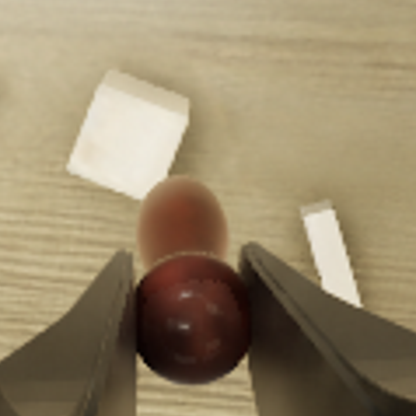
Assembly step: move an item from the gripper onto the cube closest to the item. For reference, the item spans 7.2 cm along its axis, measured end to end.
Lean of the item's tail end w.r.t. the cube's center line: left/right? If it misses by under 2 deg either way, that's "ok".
Right
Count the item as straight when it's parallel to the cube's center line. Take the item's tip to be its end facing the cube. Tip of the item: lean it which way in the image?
Right
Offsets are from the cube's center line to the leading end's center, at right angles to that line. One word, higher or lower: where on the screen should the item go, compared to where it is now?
lower
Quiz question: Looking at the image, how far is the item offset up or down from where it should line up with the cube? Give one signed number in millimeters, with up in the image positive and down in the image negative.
+4.1 mm
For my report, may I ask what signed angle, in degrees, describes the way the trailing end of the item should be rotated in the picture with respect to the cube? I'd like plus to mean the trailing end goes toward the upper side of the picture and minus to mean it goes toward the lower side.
-6°
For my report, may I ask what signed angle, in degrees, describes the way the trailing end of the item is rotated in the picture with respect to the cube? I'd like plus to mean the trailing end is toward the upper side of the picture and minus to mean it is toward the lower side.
+6°
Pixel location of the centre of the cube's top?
[127, 145]
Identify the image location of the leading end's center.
[180, 215]
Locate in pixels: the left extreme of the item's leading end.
[139, 215]
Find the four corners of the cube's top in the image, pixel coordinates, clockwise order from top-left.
[99, 84], [189, 119], [154, 207], [65, 172]
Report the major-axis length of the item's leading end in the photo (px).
82
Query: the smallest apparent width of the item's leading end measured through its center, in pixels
80
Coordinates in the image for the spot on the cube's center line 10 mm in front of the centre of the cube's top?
[124, 154]
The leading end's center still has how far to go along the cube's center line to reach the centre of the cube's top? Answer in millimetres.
Hard to tell at this size: roughly 56 to 84 mm. A closer look would help.
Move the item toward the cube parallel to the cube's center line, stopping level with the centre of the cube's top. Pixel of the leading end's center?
[185, 132]
